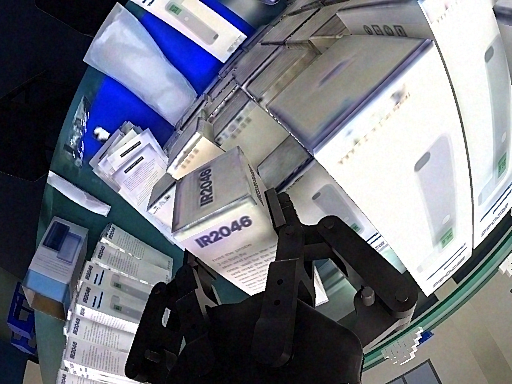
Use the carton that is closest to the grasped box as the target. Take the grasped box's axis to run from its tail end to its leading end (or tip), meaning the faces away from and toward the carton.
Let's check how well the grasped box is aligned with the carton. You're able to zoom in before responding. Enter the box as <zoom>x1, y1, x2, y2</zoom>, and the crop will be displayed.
<zoom>110, 80, 380, 350</zoom>
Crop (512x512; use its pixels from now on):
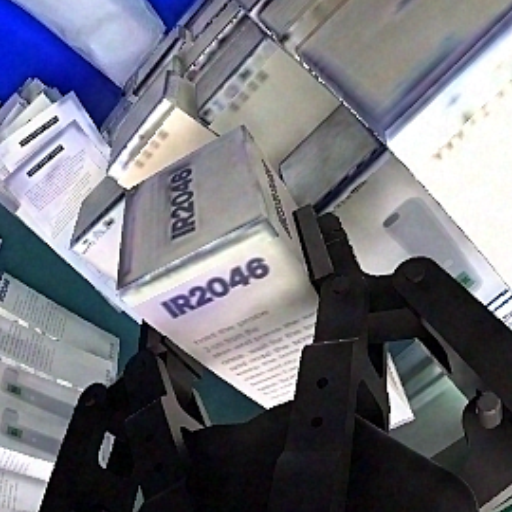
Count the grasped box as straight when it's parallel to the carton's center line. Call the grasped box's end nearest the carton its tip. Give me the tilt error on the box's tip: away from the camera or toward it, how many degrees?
Toward the camera, 6°
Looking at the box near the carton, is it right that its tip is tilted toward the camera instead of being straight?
Yes
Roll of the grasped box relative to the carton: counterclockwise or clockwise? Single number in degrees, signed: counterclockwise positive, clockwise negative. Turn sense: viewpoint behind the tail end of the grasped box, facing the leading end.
-19
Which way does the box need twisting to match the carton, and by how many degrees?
Counterclockwise, 19°
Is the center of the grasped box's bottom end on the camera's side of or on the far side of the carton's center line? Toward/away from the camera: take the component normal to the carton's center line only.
far side
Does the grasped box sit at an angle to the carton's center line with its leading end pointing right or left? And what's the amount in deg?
right, 1°
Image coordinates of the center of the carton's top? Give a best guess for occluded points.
(271, 229)
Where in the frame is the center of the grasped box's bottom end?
(290, 292)
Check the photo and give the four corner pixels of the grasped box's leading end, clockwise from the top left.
(124, 189), (242, 122), (387, 348), (315, 380)
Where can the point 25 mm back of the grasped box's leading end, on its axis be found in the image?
(302, 337)
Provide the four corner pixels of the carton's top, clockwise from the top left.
(163, 96), (399, 269), (343, 317), (103, 175)
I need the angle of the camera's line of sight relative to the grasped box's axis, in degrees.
51°
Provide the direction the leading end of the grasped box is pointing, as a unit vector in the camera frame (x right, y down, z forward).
[-0.18, -0.64, 0.75]
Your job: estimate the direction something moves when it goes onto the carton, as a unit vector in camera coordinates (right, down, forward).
[-0.18, -0.55, 0.82]
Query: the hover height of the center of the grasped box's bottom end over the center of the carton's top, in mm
45.2 mm
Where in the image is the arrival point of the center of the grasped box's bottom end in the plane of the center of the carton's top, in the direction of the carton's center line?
(272, 233)
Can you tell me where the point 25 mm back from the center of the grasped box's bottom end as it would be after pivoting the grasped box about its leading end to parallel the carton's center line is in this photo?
(302, 333)
